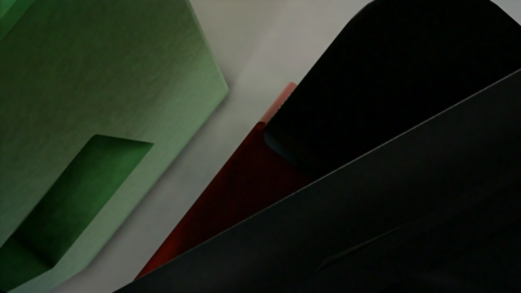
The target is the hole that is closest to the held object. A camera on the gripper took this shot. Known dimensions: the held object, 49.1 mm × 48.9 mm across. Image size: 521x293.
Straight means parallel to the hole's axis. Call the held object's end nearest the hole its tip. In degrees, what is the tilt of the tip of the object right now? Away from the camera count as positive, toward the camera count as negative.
-3°
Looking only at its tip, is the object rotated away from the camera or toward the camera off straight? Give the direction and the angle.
Toward the camera, 3°
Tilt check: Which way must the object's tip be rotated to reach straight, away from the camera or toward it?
The tip must be rotated 3° away from the camera.
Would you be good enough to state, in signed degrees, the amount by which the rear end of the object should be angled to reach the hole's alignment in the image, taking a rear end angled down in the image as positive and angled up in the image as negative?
+2°
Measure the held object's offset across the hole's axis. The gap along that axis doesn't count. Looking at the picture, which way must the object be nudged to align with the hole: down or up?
Down
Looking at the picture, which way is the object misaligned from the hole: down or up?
Up
